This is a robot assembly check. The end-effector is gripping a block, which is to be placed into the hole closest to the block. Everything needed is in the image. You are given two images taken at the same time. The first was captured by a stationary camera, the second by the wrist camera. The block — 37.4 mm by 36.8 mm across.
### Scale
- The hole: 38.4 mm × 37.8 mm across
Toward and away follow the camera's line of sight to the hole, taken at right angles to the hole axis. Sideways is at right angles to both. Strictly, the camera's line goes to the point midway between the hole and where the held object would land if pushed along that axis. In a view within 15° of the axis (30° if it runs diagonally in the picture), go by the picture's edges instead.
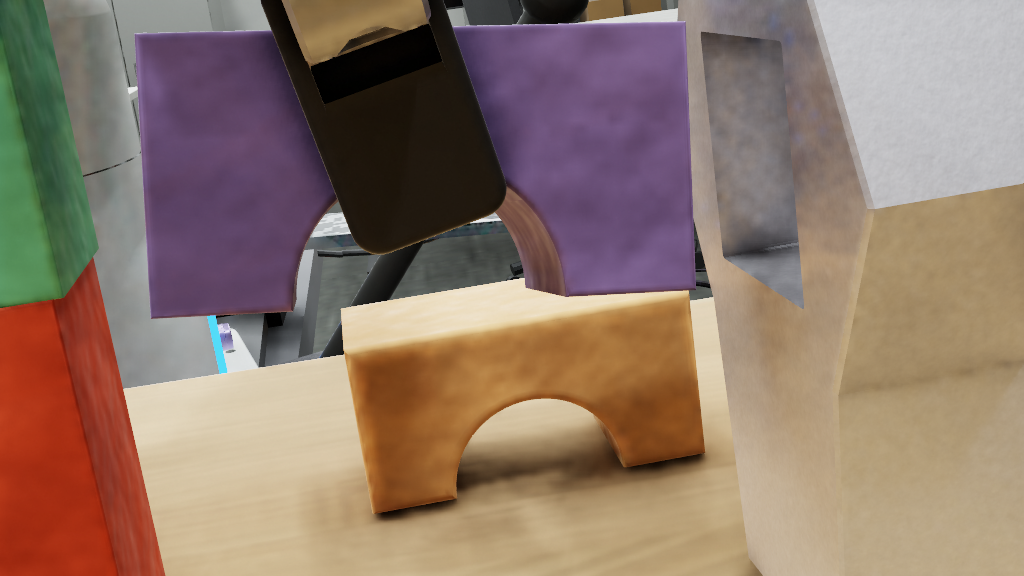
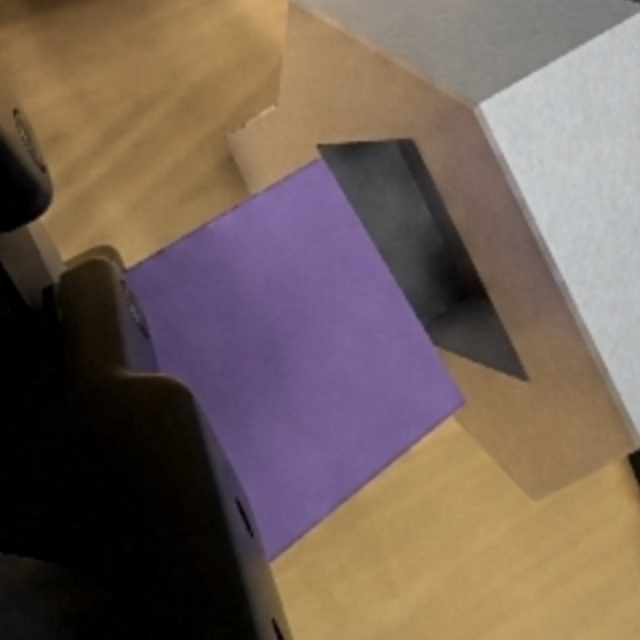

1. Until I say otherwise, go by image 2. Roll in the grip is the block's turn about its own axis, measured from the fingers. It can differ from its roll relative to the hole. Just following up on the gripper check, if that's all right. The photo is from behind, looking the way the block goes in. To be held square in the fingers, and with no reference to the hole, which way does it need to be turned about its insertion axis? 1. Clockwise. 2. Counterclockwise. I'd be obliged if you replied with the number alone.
1

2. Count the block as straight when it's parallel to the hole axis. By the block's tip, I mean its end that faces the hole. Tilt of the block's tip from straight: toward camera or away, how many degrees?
Away, 7°

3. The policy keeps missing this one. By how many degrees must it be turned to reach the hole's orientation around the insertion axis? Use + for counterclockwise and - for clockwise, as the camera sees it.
-11°

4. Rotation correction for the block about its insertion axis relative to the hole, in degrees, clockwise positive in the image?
+11

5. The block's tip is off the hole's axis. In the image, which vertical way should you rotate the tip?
Down

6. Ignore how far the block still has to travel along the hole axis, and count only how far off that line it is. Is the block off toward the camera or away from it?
toward
